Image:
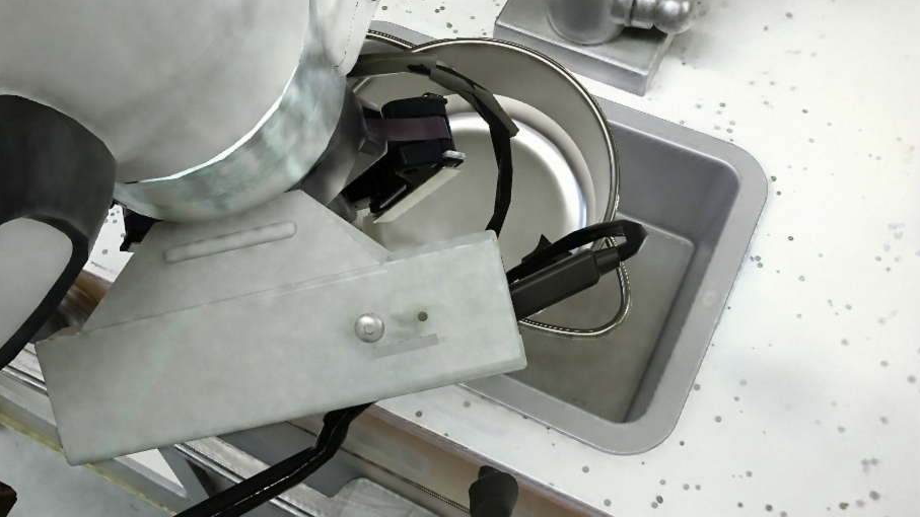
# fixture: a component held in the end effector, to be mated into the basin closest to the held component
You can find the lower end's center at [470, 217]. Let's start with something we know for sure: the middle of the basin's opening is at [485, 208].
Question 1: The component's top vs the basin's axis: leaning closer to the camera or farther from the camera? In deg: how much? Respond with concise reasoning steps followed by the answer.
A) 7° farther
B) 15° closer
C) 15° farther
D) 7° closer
If it were straight, the component would be seen about 32° from end-on
It's seen about 17° from end-on
Its top leans 32 - 17 = 15° closer to the camera, so its lower end points farther from the camera
Answer: B
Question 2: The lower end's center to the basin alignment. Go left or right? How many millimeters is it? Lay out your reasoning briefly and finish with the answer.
Lower end at [470, 217], basin at [485, 208]
Gap along the axis ≈ 30.3 mm
Pushed straight in, it lands at [469, 250]
Its miss has a component of 14.4 px left
Scale that way ≈ 1.98 px/mm
Offset = 14.4 / 1.98 = 7.3 mm
Answer: 7.3 mm right
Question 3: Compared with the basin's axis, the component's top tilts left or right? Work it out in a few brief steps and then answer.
Lower end at [470, 217]
50 mm back along its center line: [464, 184]
If it were straight, that would be at [471, 157]
The difference has a component of 5.7 px left
At about 2.29 px/mm, that's 5.7 / 2.29 = 2.5 mm
Its top leans asin(2.5 / 50) = 3° that way, so its lower end points right
Answer: left
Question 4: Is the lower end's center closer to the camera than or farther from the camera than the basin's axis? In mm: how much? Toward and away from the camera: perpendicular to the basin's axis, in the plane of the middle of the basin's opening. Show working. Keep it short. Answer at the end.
Lower end at [470, 217], basin at [485, 208]
Gap along the axis ≈ 30.3 mm
Pushed straight in, it lands at [469, 250]
Its miss has a component of 41.6 px closer to the camera
Scale that way ≈ 1.68 px/mm
Offset = 41.6 / 1.68 = 24.8 mm
Answer: 24.8 mm closer
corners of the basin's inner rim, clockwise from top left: [364, 30], [749, 170], [638, 434], [215, 247]
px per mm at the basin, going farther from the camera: 1.6
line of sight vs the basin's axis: 33°
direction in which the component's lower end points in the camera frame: [0.11, 0.28, 0.95]
